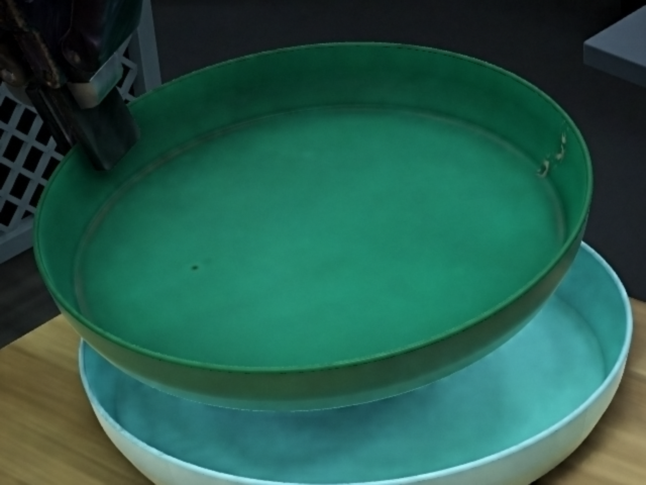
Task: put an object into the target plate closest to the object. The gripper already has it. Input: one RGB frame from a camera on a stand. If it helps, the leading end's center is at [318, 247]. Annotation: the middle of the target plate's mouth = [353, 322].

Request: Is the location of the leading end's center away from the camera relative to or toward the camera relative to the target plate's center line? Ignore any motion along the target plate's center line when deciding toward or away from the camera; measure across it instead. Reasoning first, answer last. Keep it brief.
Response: Leading end at [318, 247], target plate at [353, 322]
Gap along the axis ≈ 24.2 mm
Pushed straight in, it lands at [324, 309]
Its miss has a component of 14.9 px away from the camera
Scale that way ≈ 1.56 px/mm
Offset = 14.9 / 1.56 = 9.6 mm
Final answer: Away
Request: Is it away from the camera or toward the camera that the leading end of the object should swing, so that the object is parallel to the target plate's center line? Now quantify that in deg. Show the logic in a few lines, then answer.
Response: If it were straight, the object would be seen about 61° from end-on
It's seen about 54° from end-on
Its top leans 61 - 54 = 7° toward the camera, so its leading end points away from the camera
Final answer: Toward, 7°
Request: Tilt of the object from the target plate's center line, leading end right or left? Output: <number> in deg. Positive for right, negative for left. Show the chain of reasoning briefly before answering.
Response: Leading end at [318, 247]
20 mm back along its center line: [311, 198]
If it were straight, that would be at [313, 194]
The difference has a component of 2.4 px left
At about 3.07 px/mm, that's 2.4 / 3.07 = 0.8 mm
Its top leans asin(0.8 / 20) = 2° that way, so its leading end points right
Final answer: +2
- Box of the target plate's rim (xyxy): [84, 192, 626, 482]
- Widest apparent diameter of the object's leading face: 506 px
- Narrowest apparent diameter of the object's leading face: 298 px
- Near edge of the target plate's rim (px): [369, 481]
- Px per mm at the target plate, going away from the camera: 1.6
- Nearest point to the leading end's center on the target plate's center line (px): [348, 259]
